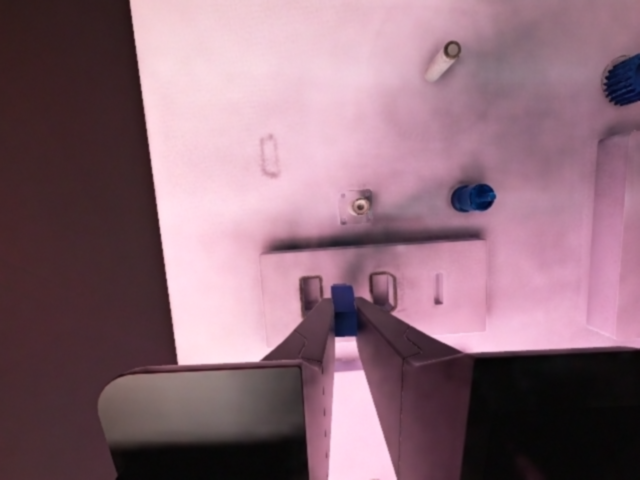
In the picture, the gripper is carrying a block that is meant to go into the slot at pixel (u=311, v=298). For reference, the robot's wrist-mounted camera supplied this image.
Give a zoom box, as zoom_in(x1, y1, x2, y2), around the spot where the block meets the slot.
zoom_in(290, 240, 400, 350)
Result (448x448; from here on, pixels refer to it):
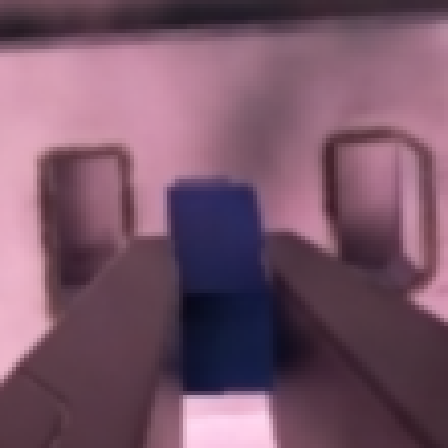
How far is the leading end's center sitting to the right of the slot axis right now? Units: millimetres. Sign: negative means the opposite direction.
13.4
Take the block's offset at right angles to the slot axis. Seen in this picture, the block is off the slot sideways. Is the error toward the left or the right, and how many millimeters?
Toward the right, 13.4 mm
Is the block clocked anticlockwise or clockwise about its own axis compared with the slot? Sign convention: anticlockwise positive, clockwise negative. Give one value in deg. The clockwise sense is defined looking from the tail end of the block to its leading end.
-2
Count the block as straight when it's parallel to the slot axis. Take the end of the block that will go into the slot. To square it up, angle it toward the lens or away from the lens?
Toward the lens
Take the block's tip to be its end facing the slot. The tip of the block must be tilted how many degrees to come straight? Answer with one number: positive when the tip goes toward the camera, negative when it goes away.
+3°
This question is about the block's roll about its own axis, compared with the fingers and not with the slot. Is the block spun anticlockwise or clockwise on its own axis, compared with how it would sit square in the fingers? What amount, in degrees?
1 degree clockwise
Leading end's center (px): [203, 253]
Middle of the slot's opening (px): [89, 238]
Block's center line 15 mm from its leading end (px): [215, 299]
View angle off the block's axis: 18 degrees
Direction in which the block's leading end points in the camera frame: [0.00, -0.07, 1.00]
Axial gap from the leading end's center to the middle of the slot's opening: 7.4 mm
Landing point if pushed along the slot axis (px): [196, 232]
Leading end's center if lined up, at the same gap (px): [89, 259]
